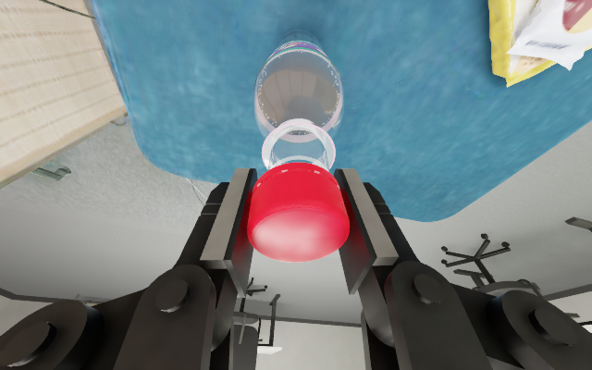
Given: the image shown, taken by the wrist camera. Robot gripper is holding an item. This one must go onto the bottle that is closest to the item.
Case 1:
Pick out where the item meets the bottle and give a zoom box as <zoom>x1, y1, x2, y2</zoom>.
<zoom>220, 150, 350, 280</zoom>
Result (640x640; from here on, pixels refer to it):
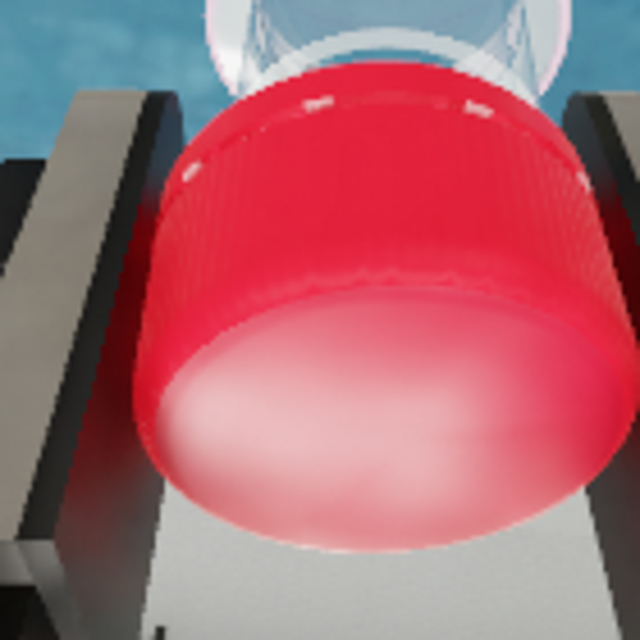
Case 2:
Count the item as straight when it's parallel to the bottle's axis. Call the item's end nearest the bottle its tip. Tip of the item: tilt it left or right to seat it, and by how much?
Right by 3°
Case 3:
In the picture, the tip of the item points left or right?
left
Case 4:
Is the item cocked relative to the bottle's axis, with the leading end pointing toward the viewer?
No
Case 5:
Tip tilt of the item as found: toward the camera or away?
As found, the tip is tilted 3° away from the camera.
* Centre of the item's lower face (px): (376,236)
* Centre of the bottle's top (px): (387,159)
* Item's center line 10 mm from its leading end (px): (384,347)
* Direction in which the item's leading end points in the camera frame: [-0.05, -0.65, 0.76]
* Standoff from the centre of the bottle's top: 8.3 mm
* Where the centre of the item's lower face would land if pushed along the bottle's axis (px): (378,158)
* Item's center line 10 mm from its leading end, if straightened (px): (375,352)
